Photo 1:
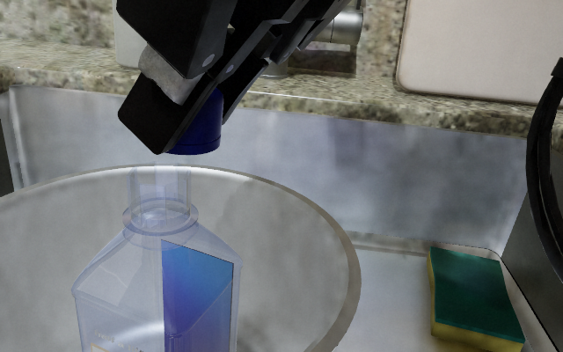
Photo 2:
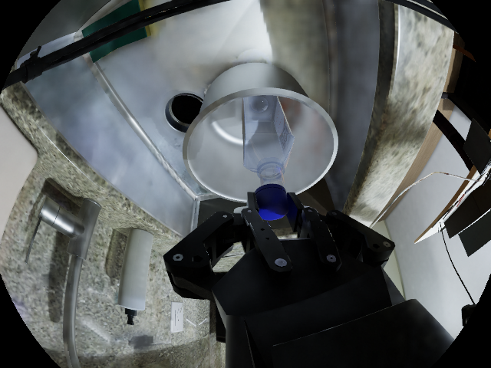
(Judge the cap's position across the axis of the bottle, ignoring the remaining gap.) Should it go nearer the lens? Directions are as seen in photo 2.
No
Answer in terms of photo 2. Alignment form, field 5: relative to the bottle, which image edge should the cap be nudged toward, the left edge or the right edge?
Right edge
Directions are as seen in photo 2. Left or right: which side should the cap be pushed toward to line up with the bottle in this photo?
right
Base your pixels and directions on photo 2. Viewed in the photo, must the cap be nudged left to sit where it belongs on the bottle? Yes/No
No
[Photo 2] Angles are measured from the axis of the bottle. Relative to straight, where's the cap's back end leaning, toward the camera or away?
It's leaning toward the camera.
